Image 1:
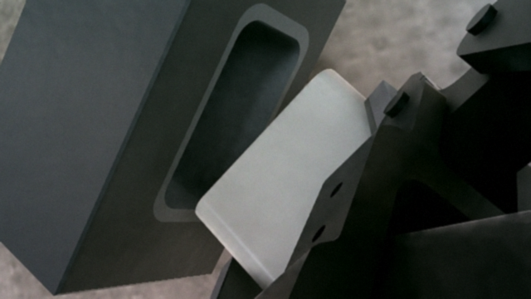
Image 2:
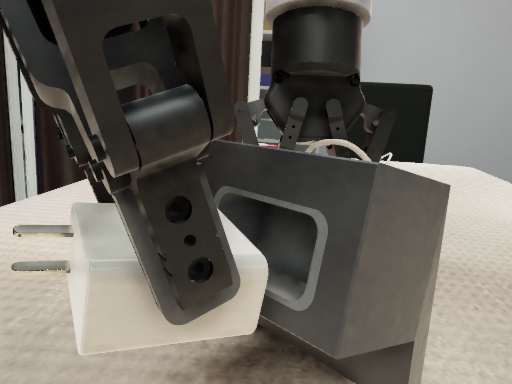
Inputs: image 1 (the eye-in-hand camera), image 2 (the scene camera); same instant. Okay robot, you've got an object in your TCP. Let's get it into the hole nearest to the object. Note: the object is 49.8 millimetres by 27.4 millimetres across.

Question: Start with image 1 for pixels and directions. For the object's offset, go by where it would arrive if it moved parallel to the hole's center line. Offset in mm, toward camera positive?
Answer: -9.2 mm

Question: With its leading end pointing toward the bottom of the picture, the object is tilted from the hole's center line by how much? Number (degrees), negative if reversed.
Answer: -13

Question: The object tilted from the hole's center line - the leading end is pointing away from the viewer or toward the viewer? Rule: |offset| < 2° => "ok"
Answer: toward

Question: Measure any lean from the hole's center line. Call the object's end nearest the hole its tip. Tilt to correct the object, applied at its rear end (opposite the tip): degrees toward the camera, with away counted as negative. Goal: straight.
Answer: 9°

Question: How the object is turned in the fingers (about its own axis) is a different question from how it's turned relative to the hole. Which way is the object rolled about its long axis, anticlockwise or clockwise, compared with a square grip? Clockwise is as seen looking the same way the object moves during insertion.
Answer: clockwise

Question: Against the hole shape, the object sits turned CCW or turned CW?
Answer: CW

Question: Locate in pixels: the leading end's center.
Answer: (272, 147)

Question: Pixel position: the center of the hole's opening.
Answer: (235, 122)

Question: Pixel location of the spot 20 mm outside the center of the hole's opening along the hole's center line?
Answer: (295, 158)

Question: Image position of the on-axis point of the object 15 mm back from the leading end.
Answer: (312, 187)

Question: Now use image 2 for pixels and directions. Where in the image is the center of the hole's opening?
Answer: (257, 241)

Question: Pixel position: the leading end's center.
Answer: (231, 263)

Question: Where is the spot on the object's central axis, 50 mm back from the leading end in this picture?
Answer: (77, 269)

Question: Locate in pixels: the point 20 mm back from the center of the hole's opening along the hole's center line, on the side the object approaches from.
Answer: (213, 238)

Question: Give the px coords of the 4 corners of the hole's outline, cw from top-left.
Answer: (222, 190), (321, 217), (301, 306), (207, 259)

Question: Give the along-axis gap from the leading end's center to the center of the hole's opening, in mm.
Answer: 8.0 mm

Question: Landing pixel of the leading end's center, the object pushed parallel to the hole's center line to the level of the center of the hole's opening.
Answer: (248, 264)

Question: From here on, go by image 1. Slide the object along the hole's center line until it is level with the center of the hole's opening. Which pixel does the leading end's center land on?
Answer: (250, 134)

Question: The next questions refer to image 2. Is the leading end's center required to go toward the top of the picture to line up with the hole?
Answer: yes

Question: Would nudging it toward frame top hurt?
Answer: No

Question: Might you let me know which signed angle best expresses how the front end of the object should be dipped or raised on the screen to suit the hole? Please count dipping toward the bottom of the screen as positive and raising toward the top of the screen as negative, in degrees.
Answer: +3°

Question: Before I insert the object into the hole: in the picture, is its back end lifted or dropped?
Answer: Dropped
